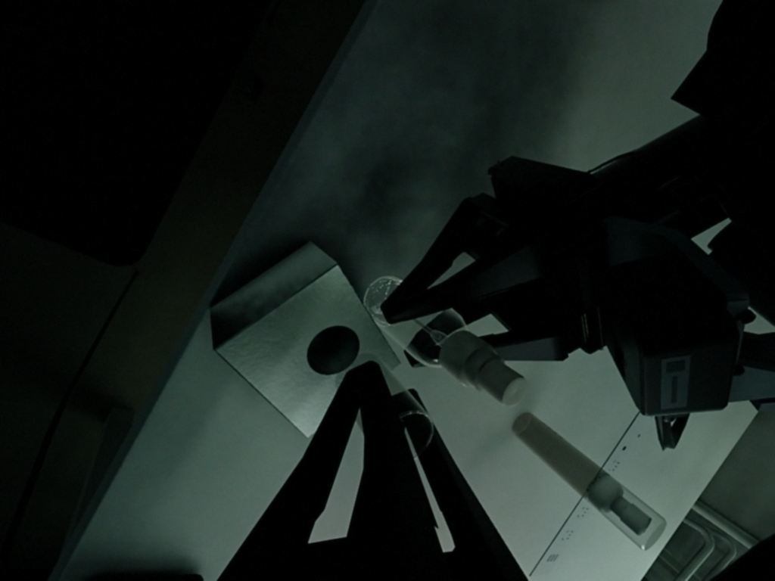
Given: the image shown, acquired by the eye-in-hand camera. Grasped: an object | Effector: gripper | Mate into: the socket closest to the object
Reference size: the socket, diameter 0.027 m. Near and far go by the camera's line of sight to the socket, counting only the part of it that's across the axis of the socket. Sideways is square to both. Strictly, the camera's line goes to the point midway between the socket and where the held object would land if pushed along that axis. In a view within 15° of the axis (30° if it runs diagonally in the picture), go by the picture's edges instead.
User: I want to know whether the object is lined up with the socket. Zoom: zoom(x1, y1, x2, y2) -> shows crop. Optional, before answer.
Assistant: zoom(290, 290, 420, 420)
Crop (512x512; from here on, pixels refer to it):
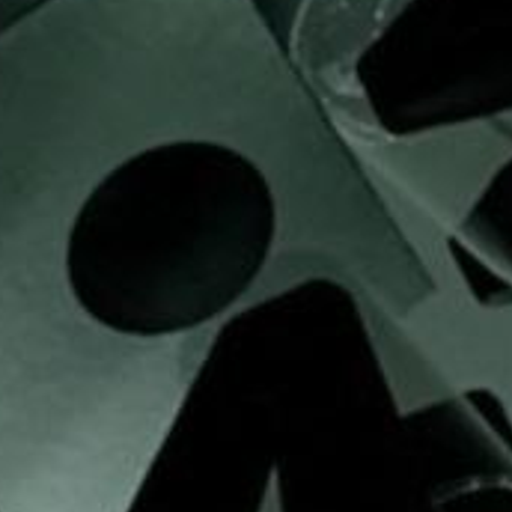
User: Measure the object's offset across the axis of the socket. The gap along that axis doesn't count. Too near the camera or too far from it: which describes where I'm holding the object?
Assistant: Too far from it.
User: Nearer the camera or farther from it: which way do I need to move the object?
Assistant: Nearer the camera.
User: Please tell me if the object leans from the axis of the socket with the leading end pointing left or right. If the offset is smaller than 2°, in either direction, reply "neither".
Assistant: neither
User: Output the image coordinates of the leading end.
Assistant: [279, 345]
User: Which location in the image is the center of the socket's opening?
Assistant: [174, 240]
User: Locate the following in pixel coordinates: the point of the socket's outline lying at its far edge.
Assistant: [223, 309]
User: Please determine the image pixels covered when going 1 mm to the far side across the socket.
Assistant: 6.5
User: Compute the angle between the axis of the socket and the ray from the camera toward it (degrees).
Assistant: 35
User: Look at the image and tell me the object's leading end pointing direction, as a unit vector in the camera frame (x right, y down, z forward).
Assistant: [-0.45, -0.32, 0.84]
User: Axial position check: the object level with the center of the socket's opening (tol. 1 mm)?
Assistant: no
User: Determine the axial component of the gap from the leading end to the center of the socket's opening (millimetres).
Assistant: 24.2
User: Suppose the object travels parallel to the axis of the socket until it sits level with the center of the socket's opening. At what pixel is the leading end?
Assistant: [204, 242]
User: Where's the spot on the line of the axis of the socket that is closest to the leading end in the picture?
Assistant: [245, 345]
